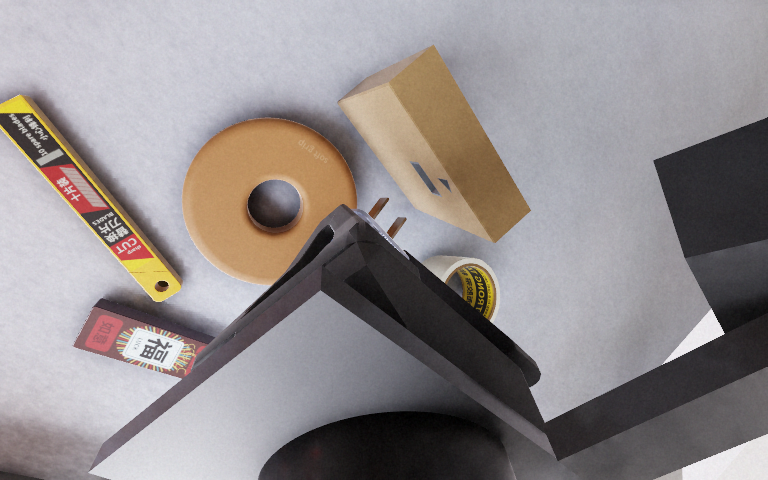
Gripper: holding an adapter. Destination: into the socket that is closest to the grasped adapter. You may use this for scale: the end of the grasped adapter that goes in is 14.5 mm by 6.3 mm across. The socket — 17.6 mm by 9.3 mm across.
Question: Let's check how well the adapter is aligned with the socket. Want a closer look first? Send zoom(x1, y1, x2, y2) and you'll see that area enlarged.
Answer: zoom(370, 150, 470, 250)
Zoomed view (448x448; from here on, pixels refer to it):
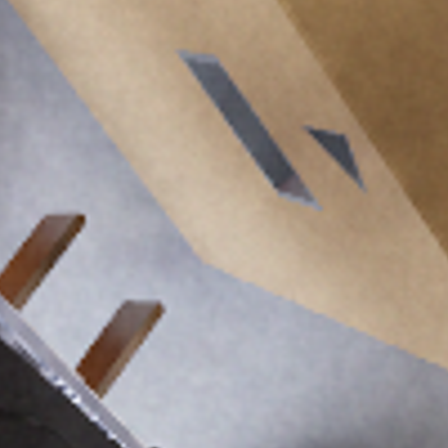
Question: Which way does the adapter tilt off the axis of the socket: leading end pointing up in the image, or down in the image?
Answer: Up
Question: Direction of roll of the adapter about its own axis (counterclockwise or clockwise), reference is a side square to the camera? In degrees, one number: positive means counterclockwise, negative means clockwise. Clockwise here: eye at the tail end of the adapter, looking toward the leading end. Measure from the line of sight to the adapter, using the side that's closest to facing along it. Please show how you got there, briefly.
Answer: Across its leading end, its midline runs from (62, 210) to (150, 308)
Square to the camera, that would run from (48, 217) to (165, 303)
So it's rolled about 28° clockwise
=> -28
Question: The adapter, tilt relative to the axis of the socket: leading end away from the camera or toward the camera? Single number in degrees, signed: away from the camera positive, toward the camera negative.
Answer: 15
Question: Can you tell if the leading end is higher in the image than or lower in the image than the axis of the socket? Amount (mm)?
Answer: Lower, 0.5 mm
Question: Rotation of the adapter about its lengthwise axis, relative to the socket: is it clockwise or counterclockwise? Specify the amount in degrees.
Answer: Clockwise, 4 deg
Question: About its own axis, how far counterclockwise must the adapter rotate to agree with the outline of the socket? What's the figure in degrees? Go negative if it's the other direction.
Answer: 4
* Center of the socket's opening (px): (249, 130)
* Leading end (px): (107, 260)
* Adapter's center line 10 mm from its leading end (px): (51, 336)
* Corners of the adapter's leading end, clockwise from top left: (45, 211), (80, 209), (169, 309), (132, 308)
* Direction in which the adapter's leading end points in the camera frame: [0.56, -0.77, 0.32]
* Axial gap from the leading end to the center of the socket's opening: 19.7 mm
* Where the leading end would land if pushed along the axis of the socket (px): (253, 133)
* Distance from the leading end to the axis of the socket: 0.6 mm
